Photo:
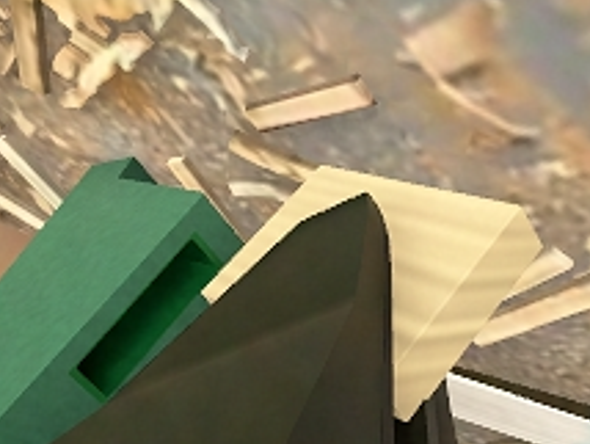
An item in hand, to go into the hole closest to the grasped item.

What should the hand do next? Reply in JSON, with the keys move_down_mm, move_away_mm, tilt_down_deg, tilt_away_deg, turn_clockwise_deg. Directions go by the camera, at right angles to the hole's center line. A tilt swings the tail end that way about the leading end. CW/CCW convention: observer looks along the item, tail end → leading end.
{"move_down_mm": 18.6, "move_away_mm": -4.6, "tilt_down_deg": -4, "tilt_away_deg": 2, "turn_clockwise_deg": 0}

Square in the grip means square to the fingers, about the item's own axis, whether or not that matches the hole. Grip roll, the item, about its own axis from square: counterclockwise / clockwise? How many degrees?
0 deg

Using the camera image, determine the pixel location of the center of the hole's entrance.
[150, 315]

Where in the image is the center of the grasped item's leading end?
[275, 241]

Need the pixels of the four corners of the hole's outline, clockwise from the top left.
[191, 237], [218, 268], [107, 397], [74, 368]

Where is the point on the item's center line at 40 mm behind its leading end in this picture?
[444, 303]

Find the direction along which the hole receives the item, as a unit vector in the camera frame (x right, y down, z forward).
[-0.65, -0.07, 0.76]

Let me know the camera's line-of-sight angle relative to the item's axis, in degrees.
35 deg

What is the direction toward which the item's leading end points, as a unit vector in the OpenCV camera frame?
[-0.59, -0.13, 0.79]

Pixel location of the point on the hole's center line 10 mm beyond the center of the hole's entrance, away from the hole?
[178, 327]

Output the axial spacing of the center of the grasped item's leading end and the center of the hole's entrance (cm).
2.3 cm

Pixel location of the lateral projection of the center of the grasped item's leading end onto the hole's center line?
[218, 344]
